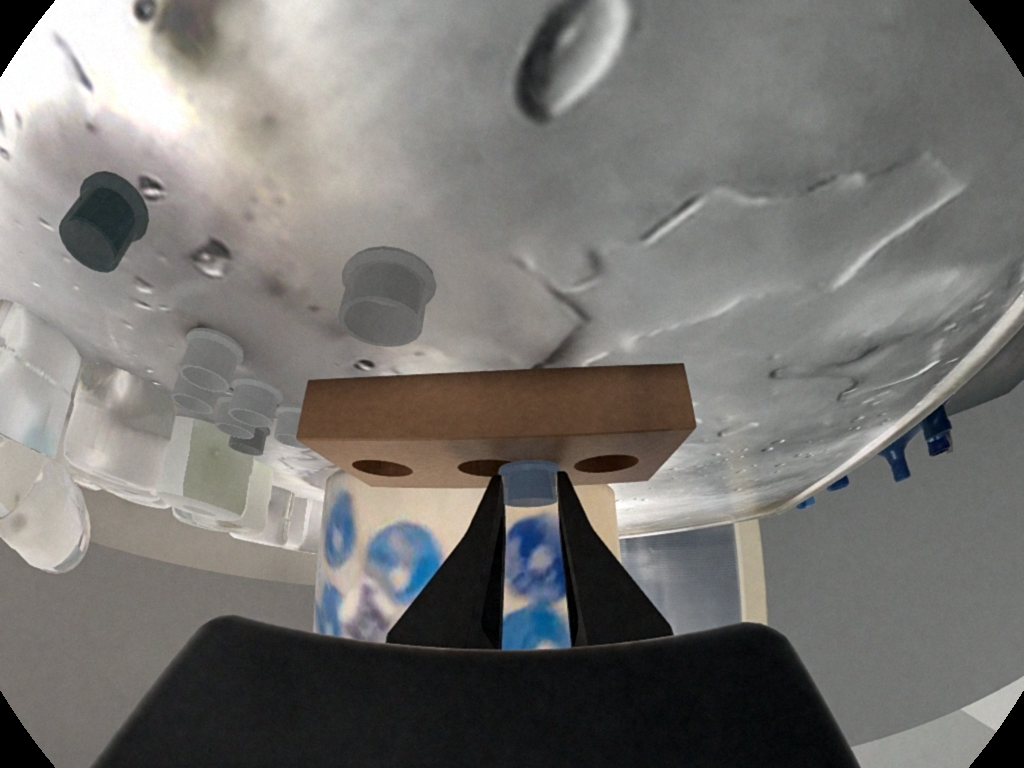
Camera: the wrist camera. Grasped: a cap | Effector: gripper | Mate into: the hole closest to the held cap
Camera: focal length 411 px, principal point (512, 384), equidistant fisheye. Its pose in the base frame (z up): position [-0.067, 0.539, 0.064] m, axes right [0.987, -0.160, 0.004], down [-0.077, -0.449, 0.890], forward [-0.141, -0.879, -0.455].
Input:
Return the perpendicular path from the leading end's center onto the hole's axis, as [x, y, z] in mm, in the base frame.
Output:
[-14.9, -1.0, 0.0]
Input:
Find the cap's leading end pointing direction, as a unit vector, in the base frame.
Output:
[-0.02, 0.00, -1.00]
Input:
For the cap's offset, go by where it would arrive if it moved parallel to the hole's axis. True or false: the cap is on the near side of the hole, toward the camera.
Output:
True
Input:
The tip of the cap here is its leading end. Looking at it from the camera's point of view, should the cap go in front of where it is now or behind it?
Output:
behind
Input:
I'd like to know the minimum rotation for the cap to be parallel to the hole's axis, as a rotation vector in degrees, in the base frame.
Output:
[0, -1, 0]
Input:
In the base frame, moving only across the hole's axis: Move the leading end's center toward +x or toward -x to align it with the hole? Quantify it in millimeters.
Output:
14.9 mm -x
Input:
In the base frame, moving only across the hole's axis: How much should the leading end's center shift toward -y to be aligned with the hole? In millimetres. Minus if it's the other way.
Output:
1.0
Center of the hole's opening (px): (490, 468)
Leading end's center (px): (529, 468)
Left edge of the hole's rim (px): (457, 468)
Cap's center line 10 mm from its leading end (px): (530, 494)
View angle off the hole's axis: 75 deg
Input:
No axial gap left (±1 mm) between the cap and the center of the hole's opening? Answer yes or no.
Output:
Yes
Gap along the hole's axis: 0.9 mm
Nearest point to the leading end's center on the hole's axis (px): (490, 470)
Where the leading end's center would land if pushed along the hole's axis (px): (529, 466)
